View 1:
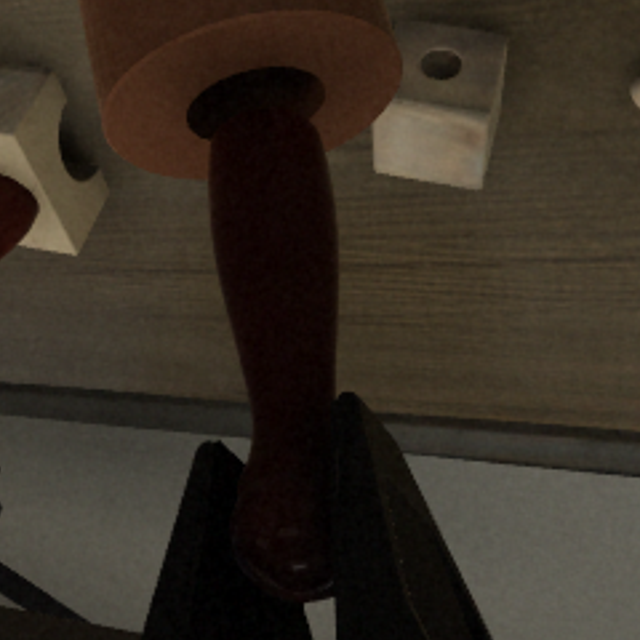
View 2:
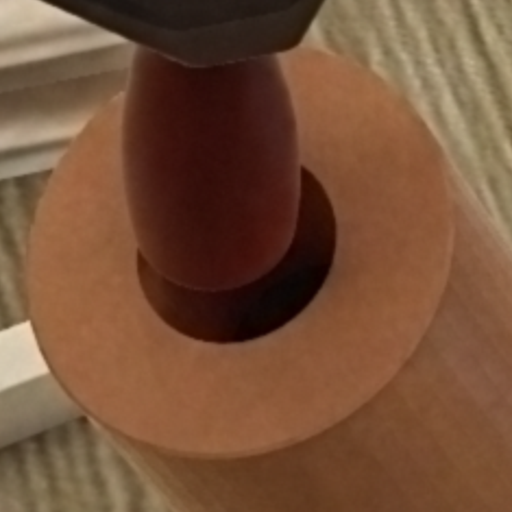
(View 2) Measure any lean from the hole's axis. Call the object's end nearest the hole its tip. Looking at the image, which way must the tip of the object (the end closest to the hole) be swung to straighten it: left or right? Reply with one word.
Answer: right
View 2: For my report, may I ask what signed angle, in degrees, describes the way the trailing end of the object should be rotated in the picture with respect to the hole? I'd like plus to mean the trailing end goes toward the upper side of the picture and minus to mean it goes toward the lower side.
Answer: -5.9°
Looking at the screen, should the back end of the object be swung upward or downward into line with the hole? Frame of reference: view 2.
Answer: downward
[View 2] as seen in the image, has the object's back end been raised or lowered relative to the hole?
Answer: it's been raised.
